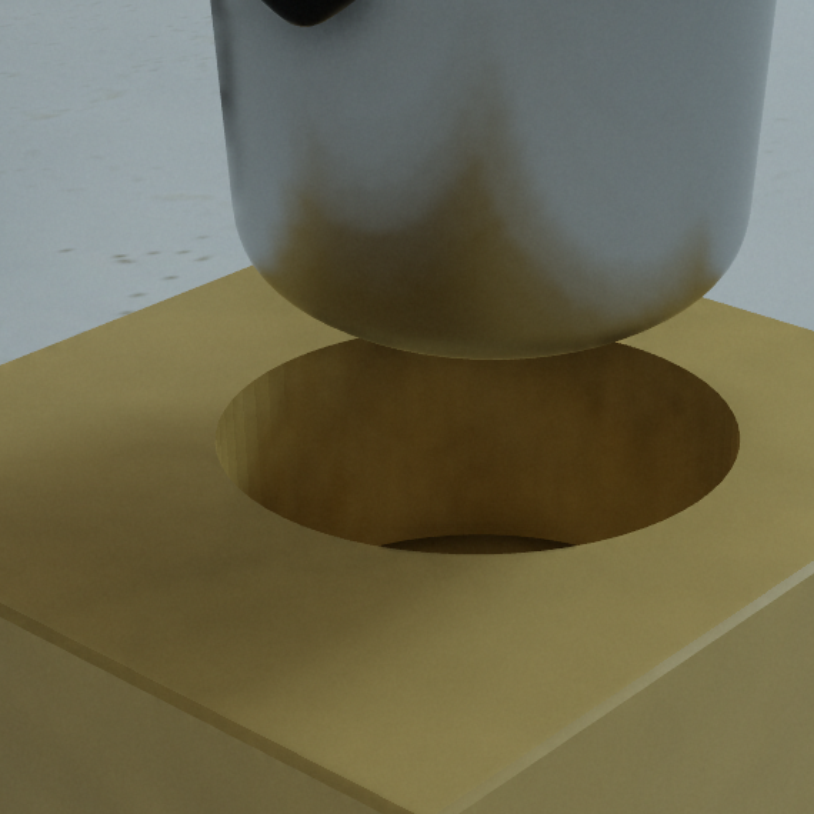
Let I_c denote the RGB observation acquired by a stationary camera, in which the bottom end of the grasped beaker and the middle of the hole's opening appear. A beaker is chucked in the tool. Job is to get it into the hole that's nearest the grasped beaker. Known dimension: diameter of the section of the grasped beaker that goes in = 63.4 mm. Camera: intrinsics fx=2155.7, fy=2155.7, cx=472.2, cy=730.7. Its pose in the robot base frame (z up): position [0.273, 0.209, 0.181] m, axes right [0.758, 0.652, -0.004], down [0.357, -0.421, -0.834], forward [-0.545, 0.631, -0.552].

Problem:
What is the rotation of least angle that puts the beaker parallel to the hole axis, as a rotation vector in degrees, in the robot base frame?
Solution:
[-8, -7, 0]
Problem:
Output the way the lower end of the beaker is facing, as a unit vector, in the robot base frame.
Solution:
[-0.13, 0.14, -0.98]
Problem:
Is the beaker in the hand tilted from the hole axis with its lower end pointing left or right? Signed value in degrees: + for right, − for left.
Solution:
0
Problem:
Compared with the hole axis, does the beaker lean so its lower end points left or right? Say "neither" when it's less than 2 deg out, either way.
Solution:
neither
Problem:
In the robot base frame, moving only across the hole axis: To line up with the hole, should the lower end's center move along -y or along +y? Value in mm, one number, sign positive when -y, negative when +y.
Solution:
11.0
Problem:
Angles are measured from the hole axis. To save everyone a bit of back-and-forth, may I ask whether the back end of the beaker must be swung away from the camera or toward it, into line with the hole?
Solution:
Away
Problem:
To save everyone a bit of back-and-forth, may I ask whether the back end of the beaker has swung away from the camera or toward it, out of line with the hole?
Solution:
Toward
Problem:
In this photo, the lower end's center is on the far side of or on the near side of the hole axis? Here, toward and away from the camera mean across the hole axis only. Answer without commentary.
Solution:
Far side
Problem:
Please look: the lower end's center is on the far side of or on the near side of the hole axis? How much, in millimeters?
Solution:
Far side, 13.0 mm
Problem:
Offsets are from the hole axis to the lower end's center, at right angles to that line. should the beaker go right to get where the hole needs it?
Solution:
no
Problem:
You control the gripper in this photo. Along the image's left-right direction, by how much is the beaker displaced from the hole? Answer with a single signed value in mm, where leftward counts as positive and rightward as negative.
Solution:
-1.7 mm
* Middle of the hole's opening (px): [477, 428]
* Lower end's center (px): [491, 225]
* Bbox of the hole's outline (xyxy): [215, 325, 739, 553]
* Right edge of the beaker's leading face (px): [738, 226]
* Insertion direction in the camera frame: [0.00, 0.83, 0.55]
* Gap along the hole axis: 21.1 mm
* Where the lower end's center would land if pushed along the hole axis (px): [491, 384]
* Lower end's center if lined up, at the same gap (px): [477, 264]
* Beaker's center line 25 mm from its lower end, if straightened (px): [491, 18]
